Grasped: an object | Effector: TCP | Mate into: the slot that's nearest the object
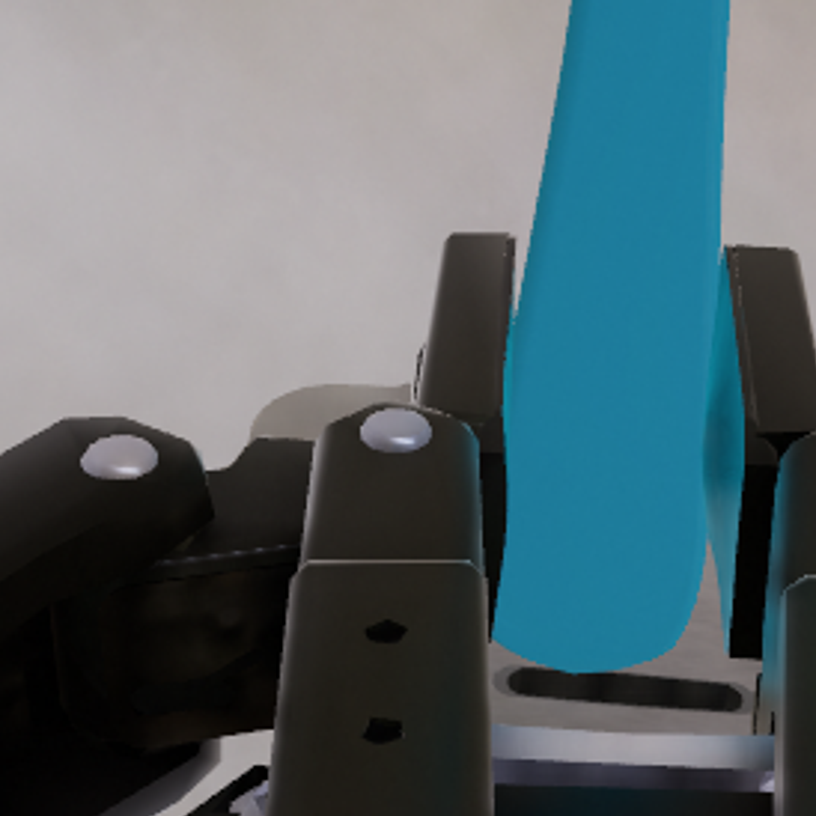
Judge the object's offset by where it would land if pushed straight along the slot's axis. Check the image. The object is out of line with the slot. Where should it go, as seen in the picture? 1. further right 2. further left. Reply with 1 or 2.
1
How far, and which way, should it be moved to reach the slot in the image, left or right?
6 mm right
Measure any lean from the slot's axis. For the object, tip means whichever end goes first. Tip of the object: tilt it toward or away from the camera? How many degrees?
Toward, 14°
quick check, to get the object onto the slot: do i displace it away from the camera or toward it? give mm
away from the camera, 9 mm
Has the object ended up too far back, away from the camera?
No
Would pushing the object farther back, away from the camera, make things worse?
No
